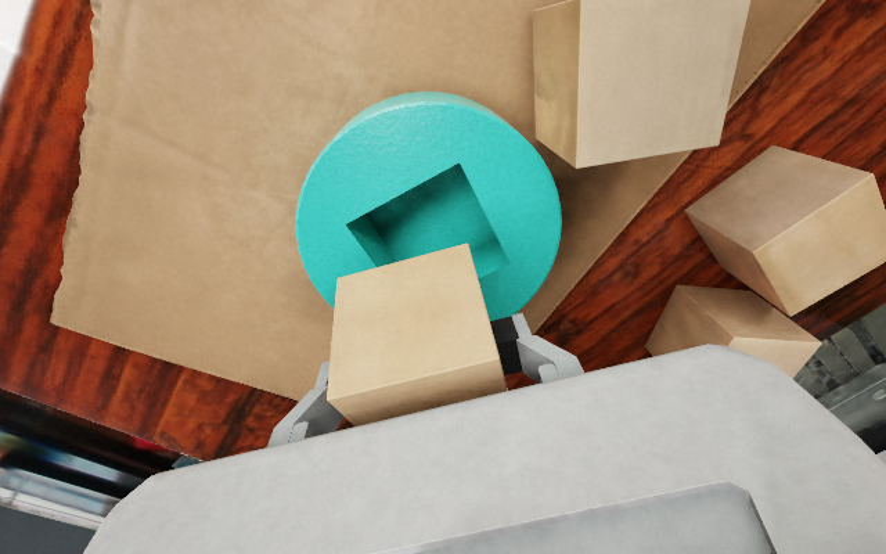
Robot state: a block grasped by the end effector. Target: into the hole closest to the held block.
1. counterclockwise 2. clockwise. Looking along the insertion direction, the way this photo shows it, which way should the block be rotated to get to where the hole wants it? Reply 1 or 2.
1
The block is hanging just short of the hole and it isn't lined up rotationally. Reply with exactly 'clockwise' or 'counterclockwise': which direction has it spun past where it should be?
clockwise
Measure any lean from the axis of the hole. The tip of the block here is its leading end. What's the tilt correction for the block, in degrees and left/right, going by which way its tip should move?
4.0° right
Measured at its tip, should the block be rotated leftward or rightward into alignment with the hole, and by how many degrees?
Rightward, 4.0°
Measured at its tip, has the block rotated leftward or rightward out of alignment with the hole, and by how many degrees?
Leftward, 4.0°
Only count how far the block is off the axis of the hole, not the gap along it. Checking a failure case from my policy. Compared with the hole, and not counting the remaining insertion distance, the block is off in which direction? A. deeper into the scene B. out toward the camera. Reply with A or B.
A
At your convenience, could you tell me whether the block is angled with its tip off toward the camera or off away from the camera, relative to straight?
Toward
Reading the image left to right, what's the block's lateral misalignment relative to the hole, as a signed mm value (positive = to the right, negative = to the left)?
-7.2 mm
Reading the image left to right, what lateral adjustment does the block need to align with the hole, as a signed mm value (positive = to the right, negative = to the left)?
+7.2 mm
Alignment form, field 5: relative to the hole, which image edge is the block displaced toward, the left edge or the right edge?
Left edge
